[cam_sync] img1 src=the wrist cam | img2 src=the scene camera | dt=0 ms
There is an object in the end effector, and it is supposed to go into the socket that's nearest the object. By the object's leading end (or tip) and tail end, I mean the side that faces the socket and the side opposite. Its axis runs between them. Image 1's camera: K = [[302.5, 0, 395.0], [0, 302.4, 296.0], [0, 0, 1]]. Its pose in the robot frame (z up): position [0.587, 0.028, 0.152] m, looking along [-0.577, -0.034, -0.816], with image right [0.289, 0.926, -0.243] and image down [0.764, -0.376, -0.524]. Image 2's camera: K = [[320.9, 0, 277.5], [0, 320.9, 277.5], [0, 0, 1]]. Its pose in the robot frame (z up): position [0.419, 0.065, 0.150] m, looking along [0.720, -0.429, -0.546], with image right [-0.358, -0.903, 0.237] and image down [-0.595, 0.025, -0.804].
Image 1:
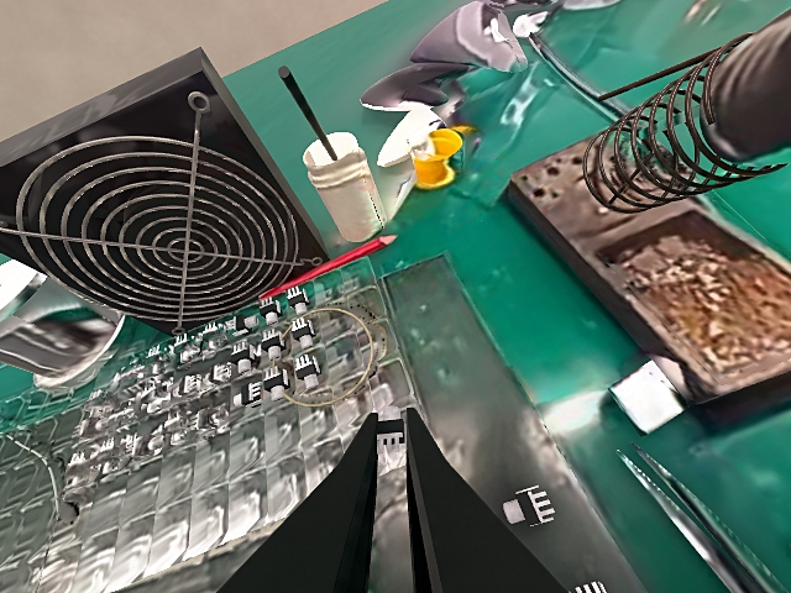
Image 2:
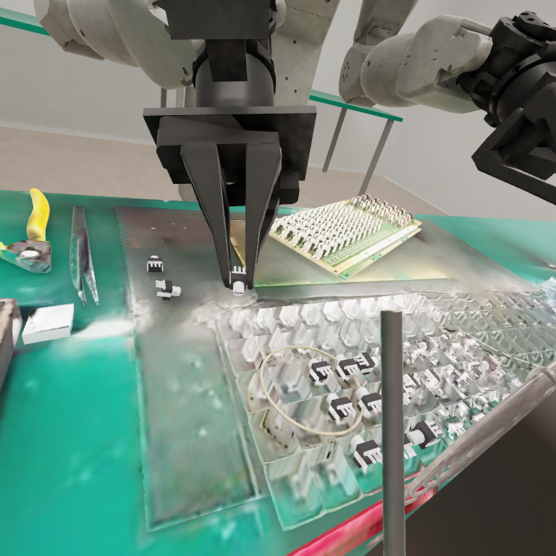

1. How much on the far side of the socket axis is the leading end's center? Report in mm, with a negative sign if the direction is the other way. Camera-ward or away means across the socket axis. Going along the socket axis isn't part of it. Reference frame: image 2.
+5.7
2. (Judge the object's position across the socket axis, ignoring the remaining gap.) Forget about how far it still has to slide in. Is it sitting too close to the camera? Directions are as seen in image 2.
No
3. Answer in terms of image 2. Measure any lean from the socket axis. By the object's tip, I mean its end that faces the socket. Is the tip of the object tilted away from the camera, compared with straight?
Yes
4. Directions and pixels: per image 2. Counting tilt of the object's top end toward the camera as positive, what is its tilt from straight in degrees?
13°
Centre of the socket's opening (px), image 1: [403, 431]
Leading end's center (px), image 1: [394, 437]
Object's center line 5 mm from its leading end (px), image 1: [391, 432]
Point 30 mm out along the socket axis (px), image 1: [385, 417]
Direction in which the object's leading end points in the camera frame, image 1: [0.21, 0.70, 0.68]
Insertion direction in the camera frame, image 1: [0.24, 0.52, 0.82]
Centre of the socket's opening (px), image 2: [234, 325]
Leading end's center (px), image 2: [237, 287]
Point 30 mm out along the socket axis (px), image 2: [242, 287]
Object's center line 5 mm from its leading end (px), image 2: [238, 281]
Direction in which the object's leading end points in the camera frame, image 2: [-0.22, 0.66, 0.72]
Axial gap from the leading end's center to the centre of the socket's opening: 25.3 mm
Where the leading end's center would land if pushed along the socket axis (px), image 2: [230, 318]
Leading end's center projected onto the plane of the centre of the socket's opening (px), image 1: [409, 445]
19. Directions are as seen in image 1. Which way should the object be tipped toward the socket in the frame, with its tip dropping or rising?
rising
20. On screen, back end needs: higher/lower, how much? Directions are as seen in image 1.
Lower, 13°
